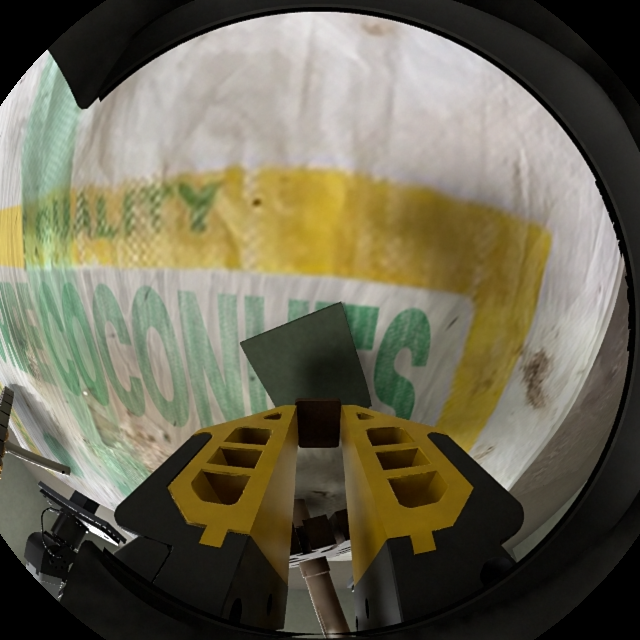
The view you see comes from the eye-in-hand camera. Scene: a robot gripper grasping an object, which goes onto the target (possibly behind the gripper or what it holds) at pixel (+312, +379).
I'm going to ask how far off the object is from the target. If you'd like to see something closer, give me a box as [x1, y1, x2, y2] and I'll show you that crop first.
[190, 250, 420, 480]
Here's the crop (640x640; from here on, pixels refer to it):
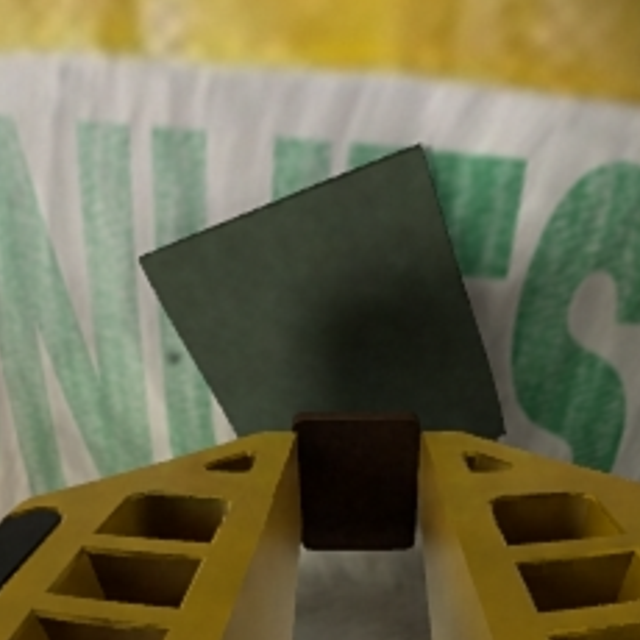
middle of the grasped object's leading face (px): (357, 481)
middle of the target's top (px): (339, 360)
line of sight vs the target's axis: 35 degrees
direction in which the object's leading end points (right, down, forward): [0.00, -0.33, 0.94]
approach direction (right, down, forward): [0.00, -0.38, 0.93]
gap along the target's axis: 2.60 cm
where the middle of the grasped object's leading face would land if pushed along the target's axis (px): (357, 370)
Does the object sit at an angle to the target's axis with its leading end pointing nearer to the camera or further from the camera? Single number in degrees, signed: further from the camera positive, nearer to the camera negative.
+3
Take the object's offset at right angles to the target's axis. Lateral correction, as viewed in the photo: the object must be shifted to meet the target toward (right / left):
Left
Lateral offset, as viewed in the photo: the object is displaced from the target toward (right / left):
Right
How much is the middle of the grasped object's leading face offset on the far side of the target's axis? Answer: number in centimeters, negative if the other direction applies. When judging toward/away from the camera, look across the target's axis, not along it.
+0.19
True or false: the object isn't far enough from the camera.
False
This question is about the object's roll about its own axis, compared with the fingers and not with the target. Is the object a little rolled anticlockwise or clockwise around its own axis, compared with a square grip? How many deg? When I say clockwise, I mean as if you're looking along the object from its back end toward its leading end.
0 degrees
